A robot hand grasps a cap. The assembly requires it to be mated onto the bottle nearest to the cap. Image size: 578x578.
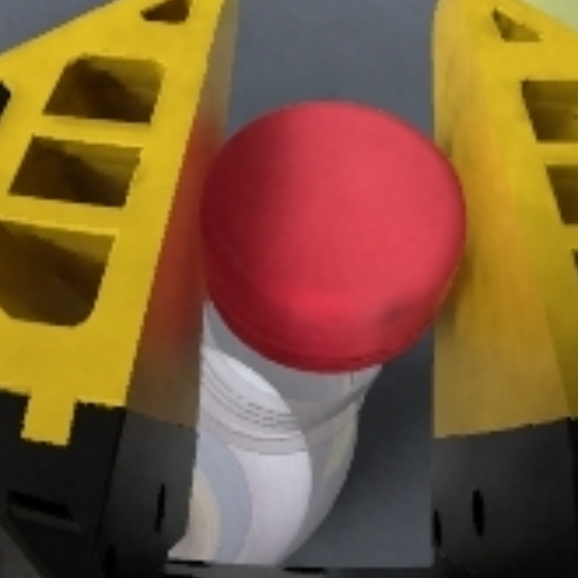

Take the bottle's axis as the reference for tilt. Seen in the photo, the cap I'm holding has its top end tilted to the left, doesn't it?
Yes
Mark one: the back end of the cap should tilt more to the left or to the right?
right
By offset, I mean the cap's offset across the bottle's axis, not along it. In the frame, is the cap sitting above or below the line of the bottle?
Above
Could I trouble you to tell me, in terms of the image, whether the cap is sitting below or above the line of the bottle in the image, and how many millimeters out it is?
Above, 2.5 mm
